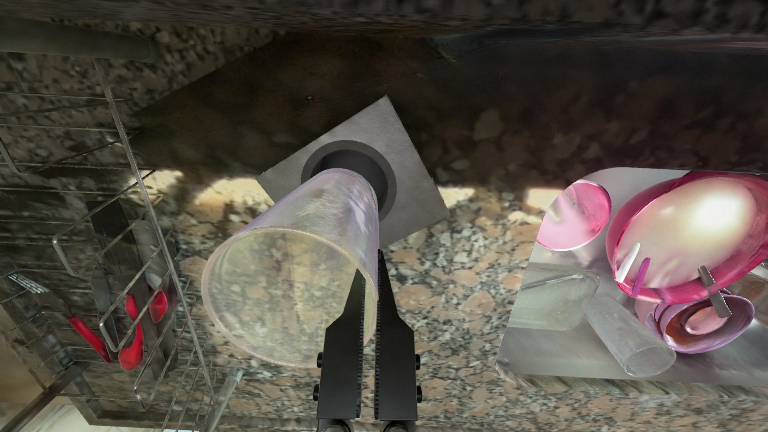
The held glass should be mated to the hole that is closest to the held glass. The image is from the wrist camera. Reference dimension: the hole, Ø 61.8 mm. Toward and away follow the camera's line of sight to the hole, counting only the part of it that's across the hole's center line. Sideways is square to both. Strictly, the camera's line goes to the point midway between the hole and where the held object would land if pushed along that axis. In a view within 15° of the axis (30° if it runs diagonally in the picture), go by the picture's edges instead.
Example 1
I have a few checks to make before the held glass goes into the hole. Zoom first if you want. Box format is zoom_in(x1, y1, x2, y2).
zoom_in(210, 110, 480, 380)
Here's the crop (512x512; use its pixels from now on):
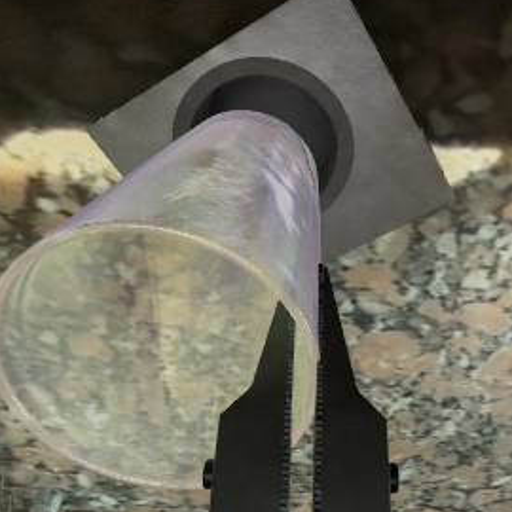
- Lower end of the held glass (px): (248, 177)
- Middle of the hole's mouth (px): (263, 149)
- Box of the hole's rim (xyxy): [188, 74, 337, 216]
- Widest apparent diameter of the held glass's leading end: 139 px
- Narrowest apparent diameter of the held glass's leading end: 126 px
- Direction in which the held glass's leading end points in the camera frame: [0.03, -0.40, 0.91]
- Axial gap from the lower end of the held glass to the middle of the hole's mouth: 13.9 mm
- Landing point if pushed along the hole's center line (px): (253, 164)

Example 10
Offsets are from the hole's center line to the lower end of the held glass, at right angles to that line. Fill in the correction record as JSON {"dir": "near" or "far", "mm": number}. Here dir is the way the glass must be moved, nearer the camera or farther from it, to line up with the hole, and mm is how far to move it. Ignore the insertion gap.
{"dir": "near", "mm": 7.7}

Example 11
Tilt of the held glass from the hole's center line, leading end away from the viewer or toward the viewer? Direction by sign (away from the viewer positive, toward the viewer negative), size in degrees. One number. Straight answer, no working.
1.2

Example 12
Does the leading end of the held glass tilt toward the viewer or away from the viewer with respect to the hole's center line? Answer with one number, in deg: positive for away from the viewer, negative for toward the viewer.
1.2
